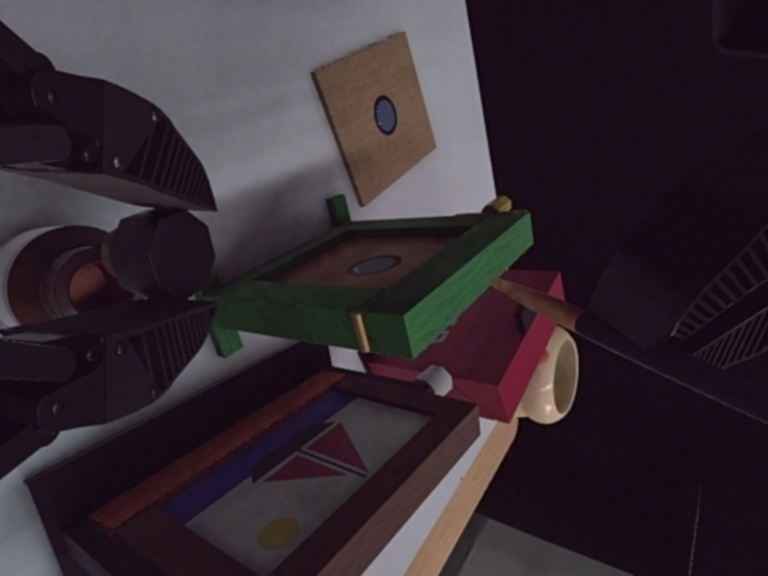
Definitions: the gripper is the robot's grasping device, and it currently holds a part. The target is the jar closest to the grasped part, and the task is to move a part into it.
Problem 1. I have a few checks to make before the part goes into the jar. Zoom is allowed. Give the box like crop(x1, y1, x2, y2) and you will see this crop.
crop(0, 110, 240, 350)
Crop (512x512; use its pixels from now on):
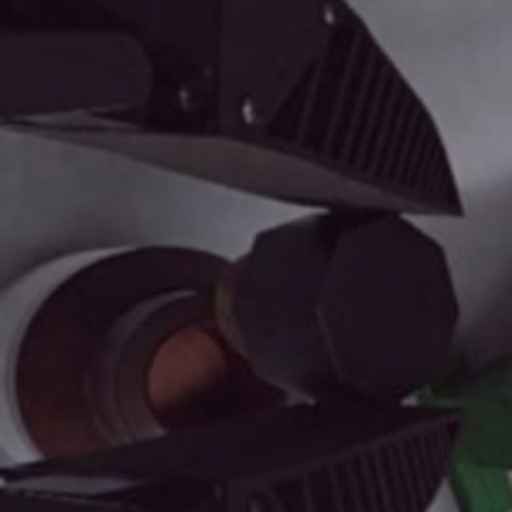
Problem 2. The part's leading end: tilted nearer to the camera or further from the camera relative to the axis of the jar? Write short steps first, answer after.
Leading end at (263, 305)
20 mm back along its center line: (353, 308)
If it were straight, that would be at (320, 306)
The difference has a component of 35.5 px further from the camera
At about 5.95 px/mm, that's 35.5 / 5.95 = 6.0 mm
Its tail end leans asin(6.0 / 20) = 17° that way, so its leading end points nearer to the camera
So: nearer
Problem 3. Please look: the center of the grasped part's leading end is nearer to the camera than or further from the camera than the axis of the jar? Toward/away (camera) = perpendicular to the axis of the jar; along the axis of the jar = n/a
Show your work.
Leading end at (263, 305), jar at (220, 383)
Gap along the axis ≈ 17.1 mm
Pushed straight in, it lands at (220, 305)
Its miss has a component of 4.1 px nearer to the camera
Scale that way ≈ 5.79 px/mm
Offset = 4.1 / 5.79 = 0.7 mm
So: nearer
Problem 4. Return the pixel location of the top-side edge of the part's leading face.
(266, 248)
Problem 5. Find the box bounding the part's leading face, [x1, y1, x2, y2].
[211, 247, 310, 363]
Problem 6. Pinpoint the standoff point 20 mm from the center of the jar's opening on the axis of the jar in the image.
(271, 388)
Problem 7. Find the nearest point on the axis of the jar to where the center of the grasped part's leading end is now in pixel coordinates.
(263, 387)
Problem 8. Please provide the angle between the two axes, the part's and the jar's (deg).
17°
